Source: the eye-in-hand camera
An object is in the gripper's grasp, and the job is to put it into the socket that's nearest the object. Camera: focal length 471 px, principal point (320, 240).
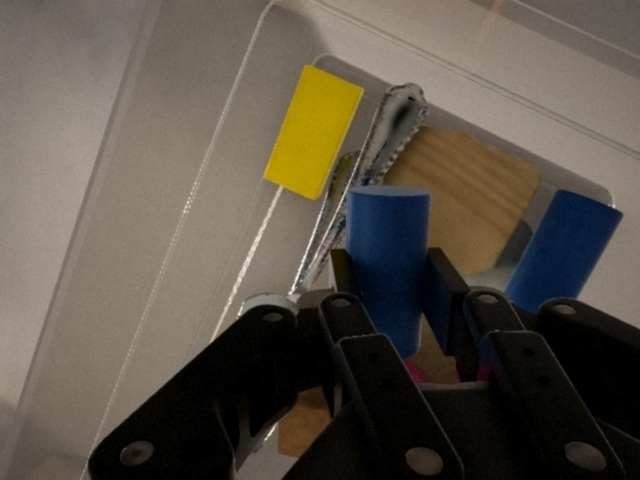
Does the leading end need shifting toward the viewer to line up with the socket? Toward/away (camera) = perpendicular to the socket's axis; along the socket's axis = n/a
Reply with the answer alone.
yes

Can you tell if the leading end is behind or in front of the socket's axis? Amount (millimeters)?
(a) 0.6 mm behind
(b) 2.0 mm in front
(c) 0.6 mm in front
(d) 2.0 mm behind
d

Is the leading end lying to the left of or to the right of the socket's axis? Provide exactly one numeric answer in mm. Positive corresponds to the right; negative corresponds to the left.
0.1

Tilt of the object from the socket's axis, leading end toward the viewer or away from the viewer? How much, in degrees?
1° away

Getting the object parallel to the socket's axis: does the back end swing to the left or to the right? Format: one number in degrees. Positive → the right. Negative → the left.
0
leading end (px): (380, 344)
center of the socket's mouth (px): (378, 375)
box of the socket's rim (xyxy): [338, 357, 419, 397]
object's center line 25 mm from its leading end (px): (384, 280)
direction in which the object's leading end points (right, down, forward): [-0.02, 0.97, 0.24]
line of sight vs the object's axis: 64°
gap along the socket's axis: 11.9 mm
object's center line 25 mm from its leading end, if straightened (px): (384, 280)
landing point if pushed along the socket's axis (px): (378, 373)
